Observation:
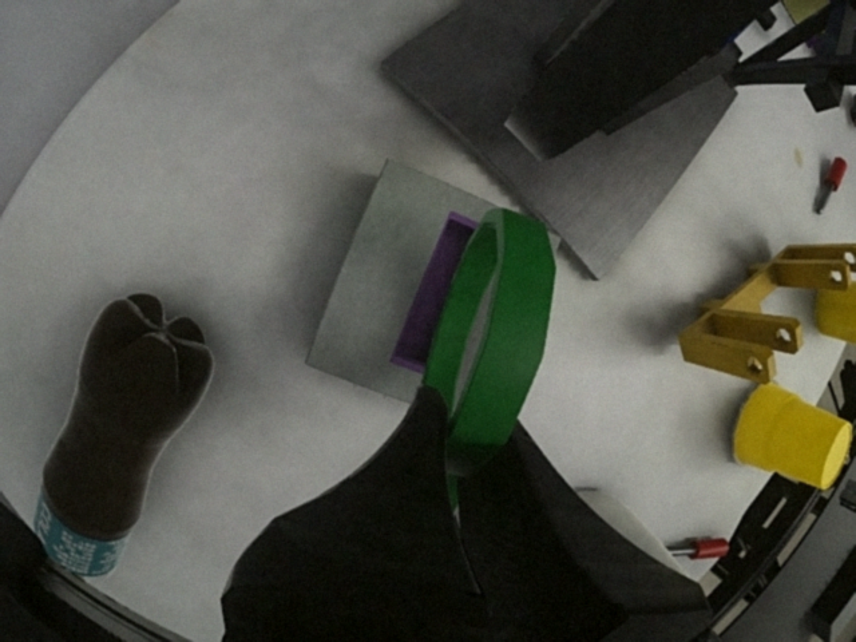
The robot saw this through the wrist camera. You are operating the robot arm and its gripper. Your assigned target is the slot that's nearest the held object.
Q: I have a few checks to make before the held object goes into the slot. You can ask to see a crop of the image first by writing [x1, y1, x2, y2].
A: [340, 150, 630, 440]
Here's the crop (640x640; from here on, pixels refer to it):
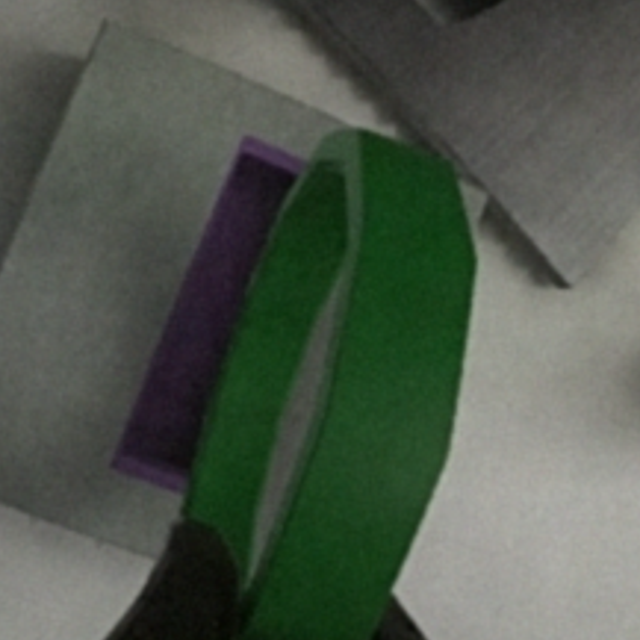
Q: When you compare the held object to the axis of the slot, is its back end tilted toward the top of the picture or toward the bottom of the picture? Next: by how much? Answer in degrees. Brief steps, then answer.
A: Leading end at (260, 359)
50 mm back along its center line: (308, 455)
If it were straight, that would be at (348, 396)
The difference has a component of 59.3 px toward the bottom of the picture
At about 8.81 px/mm, that's 59.3 / 8.81 = 6.7 mm
Its back end leans asin(6.7 / 50) = 8° that way, so its leading end points toward the top of the picture
=> 8 degrees down
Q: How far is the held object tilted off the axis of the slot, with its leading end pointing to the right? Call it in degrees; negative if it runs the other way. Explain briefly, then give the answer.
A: Leading end at (260, 359)
50 mm back along its center line: (308, 455)
If it were straight, that would be at (348, 396)
The difference has a component of 37.7 px to the left
At about 8.55 px/mm, that's 37.7 / 8.55 = 4.4 mm
Its back end leans asin(4.4 / 50) = 5° that way, so its leading end points to the right
=> 5
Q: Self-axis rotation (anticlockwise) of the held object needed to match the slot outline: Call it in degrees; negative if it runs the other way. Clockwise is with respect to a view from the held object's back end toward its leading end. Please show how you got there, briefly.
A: Across its leading end, its midline runs from (226, 348) to (293, 369)
Matched to the slot, that would run from (227, 345) to (292, 372)
So it's rolled about 5° anticlockwise
=> -5
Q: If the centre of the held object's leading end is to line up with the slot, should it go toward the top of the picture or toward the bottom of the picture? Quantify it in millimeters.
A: 6.1 mm up
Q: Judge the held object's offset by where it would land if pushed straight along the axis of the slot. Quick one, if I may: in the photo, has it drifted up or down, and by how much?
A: Down, 6.1 mm
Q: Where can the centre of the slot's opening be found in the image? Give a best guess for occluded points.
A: (224, 319)
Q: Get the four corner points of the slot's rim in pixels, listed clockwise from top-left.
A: (242, 150), (327, 188), (206, 486), (119, 454)
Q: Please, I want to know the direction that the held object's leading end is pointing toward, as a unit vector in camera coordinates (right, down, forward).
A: [-0.04, -0.24, 0.97]
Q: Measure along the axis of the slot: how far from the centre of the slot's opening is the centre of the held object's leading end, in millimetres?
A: Unclear from nearly end-on: about 3 to 20 mm. A side view would settle it.
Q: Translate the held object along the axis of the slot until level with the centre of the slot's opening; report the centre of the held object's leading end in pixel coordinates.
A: (244, 352)
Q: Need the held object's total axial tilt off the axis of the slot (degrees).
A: 9
